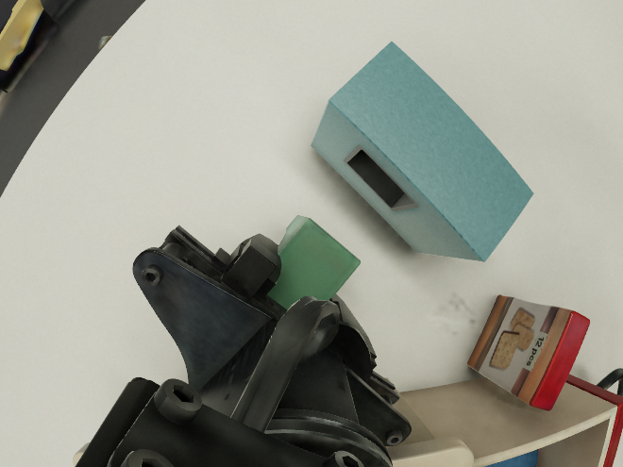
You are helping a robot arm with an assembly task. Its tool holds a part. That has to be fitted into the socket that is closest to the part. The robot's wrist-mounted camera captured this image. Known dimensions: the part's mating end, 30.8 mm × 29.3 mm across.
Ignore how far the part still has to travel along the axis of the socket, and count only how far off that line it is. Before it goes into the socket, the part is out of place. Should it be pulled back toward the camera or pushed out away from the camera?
Pushed out
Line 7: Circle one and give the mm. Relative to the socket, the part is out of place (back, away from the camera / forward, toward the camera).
Forward, toward the camera, 3.9 mm
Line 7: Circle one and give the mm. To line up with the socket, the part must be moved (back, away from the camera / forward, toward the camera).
Back, away from the camera, 3.9 mm
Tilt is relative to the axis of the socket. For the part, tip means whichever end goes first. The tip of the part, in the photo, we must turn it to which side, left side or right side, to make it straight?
right
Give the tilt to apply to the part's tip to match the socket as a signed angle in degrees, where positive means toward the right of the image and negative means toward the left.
+5°
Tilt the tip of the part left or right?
Right
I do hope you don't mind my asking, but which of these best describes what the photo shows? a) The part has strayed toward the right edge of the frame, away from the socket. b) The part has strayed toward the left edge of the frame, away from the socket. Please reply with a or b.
a
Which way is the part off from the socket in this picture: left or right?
right
